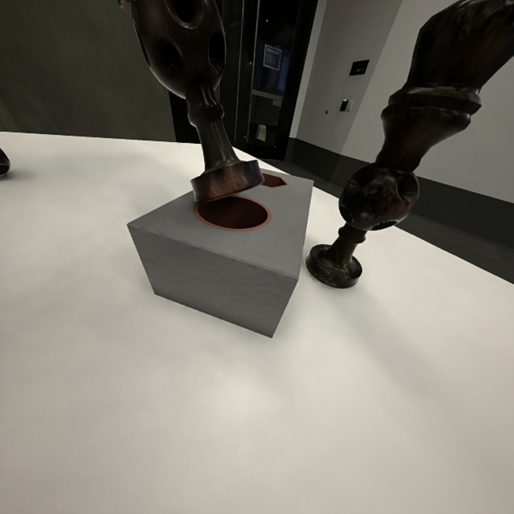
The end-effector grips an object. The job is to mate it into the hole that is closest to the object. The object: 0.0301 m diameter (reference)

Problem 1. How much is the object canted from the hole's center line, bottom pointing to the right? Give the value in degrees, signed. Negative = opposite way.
22

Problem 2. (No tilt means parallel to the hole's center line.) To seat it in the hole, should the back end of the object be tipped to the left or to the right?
right

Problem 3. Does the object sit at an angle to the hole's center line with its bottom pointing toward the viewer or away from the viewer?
toward

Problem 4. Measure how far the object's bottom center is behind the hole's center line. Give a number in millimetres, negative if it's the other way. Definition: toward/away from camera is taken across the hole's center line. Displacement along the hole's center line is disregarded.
2

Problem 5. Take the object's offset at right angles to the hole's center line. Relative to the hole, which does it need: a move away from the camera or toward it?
toward

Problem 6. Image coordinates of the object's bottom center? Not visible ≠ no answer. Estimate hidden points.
(231, 193)

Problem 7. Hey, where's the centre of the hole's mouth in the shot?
(233, 210)

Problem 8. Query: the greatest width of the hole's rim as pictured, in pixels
70 px

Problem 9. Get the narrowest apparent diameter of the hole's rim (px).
32 px

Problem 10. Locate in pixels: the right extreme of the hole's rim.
(267, 213)

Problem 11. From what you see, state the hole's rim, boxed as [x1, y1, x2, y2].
[197, 196, 267, 228]

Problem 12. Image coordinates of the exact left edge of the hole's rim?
(198, 206)

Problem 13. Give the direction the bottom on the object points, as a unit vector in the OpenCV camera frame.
[0.27, 0.87, 0.42]

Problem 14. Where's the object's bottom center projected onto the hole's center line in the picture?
(234, 195)

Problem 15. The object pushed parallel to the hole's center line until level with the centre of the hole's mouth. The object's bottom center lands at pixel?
(230, 208)
